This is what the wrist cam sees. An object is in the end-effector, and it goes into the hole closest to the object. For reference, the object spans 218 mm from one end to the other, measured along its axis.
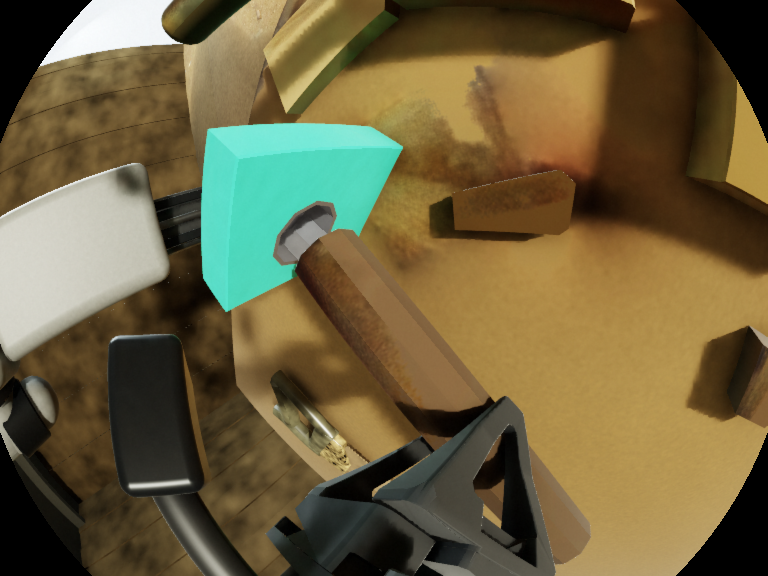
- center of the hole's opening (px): (306, 234)
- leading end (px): (324, 253)
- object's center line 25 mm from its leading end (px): (354, 291)
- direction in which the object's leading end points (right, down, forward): [-0.62, -0.76, 0.21]
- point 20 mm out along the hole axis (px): (332, 259)
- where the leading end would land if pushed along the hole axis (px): (307, 236)
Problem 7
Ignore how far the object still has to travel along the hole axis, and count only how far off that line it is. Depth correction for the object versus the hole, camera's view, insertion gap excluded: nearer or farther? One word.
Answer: nearer
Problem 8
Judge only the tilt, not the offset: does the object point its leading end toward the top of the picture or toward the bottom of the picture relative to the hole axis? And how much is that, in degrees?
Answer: 8° up
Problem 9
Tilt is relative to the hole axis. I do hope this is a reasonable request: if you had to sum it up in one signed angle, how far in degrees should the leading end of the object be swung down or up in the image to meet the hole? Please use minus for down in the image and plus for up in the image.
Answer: -8°
